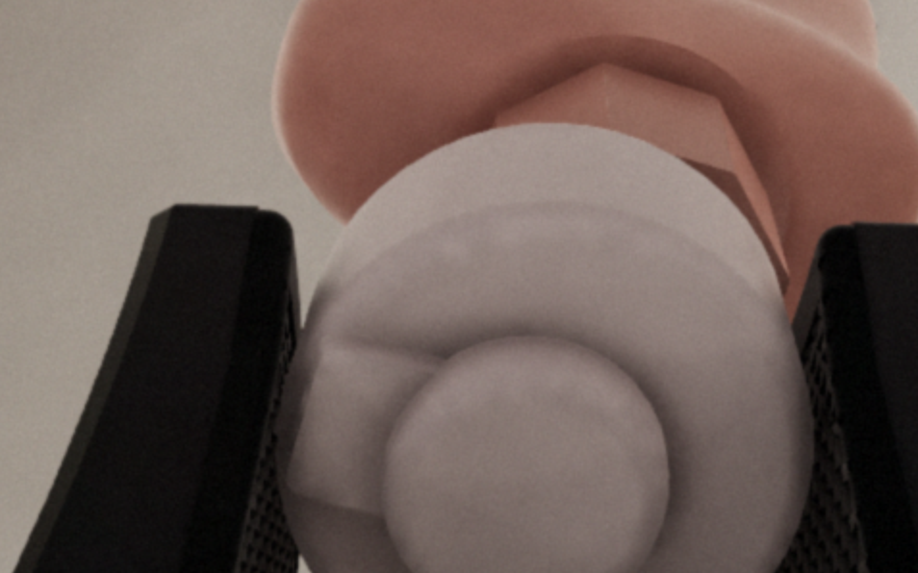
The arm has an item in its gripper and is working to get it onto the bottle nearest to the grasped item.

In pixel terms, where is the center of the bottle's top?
[623, 293]
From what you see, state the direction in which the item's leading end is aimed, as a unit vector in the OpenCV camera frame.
[-0.08, -0.27, 0.96]
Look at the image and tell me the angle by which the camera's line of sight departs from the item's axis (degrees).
24°
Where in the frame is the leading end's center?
[549, 340]
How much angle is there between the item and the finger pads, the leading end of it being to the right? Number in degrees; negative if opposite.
2
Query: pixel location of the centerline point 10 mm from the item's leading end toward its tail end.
[548, 423]
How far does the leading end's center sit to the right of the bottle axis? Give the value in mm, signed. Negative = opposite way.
-4
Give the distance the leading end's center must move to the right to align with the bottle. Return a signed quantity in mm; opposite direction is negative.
4
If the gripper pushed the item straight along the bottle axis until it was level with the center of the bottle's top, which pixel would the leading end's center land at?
[550, 255]
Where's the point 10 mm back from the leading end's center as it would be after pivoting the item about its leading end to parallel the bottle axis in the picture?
[549, 433]
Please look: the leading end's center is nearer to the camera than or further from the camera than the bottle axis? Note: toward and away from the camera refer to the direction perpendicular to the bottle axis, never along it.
nearer
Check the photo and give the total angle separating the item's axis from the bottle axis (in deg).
3°
